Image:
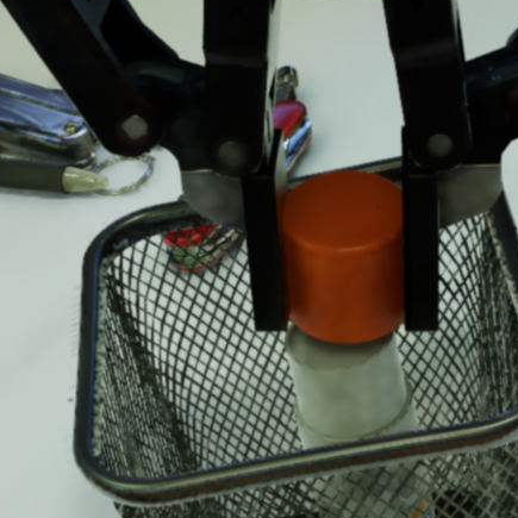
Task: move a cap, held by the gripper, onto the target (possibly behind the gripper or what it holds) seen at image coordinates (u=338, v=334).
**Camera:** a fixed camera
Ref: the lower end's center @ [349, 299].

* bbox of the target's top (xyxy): [284, 298, 394, 371]
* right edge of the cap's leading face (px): [413, 291]
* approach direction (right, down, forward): [0.22, 0.77, 0.60]
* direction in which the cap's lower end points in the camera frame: [0.12, 0.74, 0.66]
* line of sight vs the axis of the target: 50°
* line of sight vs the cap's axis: 48°
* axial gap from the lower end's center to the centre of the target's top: 6.9 mm
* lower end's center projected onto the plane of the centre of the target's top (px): [354, 324]
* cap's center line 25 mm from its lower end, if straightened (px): [330, 206]
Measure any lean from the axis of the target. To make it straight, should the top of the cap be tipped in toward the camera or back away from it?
It should be tipped 4 degrees back away from the camera.
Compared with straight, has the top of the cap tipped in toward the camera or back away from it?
It has tipped 4 degrees in toward the camera.
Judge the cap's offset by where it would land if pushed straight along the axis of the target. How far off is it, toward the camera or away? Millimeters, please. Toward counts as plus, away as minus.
-2.2 mm
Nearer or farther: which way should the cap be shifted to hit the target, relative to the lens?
Nearer
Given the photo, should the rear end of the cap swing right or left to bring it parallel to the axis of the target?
left
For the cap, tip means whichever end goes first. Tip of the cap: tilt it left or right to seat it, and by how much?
Right by 6°
